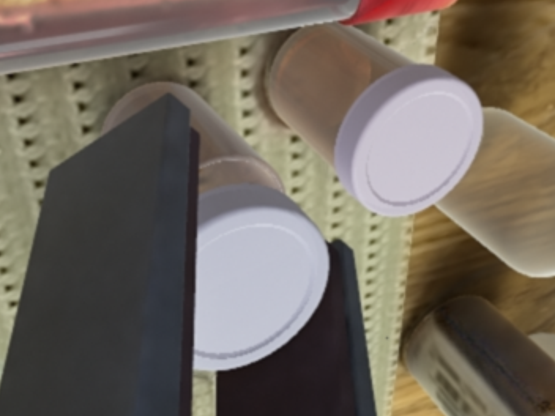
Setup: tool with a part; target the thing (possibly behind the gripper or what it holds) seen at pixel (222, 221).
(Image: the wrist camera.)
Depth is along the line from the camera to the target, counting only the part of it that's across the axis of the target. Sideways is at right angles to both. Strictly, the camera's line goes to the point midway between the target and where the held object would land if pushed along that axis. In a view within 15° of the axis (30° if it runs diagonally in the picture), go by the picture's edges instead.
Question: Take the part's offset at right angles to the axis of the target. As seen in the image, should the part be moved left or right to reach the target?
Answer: Right
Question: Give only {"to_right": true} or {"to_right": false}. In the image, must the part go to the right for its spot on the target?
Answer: {"to_right": true}
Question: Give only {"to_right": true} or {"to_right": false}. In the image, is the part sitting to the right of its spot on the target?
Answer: {"to_right": false}
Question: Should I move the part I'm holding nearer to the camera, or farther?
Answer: I should move it farther.
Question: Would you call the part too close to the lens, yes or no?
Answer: Yes
